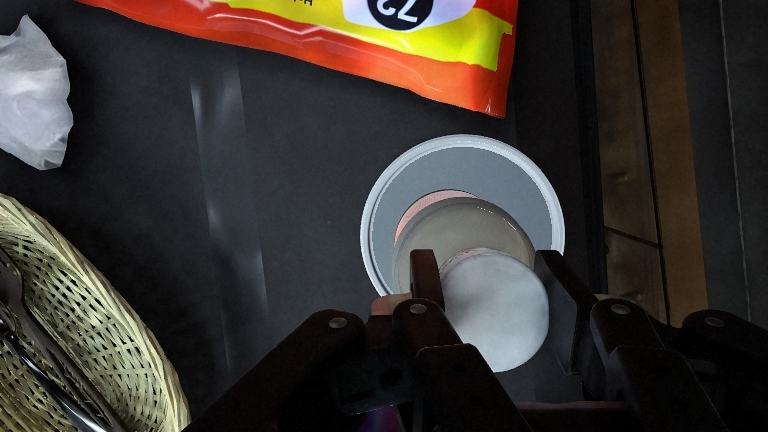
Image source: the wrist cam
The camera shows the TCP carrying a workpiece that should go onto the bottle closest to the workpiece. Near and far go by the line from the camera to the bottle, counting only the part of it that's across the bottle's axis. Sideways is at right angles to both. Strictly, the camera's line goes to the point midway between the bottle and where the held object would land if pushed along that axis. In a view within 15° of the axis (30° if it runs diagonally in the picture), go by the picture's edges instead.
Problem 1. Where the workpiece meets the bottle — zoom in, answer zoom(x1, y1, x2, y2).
zoom(390, 200, 580, 390)
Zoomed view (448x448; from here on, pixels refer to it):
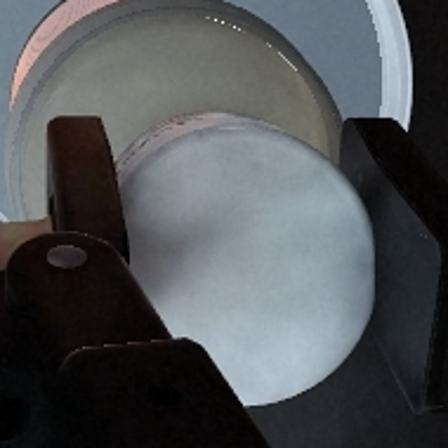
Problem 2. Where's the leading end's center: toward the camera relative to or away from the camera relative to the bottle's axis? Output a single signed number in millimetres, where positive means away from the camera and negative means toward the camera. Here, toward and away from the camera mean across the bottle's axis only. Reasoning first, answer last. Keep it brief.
Leading end at (227, 252), bottle at (220, 238)
Gap along the axis ≈ 15.1 mm
Pushed straight on, it lands at (210, 223)
Its miss has a component of 18.3 px toward the camera
Scale that way ≈ 6.9 px/mm
Offset = 18.3 / 6.9 = 2.7 mm
So: -2.7
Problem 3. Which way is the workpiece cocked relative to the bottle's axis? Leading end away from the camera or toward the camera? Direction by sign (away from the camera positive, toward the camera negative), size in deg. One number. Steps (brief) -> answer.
Leading end at (227, 252)
10 mm back along its center line: (239, 269)
If it were straight, that would be at (240, 274)
The difference has a component of 5.1 px toward the camera
At about 8.02 px/mm, that's 5.1 / 8.02 = 0.6 mm
Its tail end leans asin(0.6 / 10) = 3° that way, so its leading end points away from the camera
So: 3
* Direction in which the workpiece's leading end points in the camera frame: [0.05, -0.03, 1.00]
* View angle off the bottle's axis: 17°
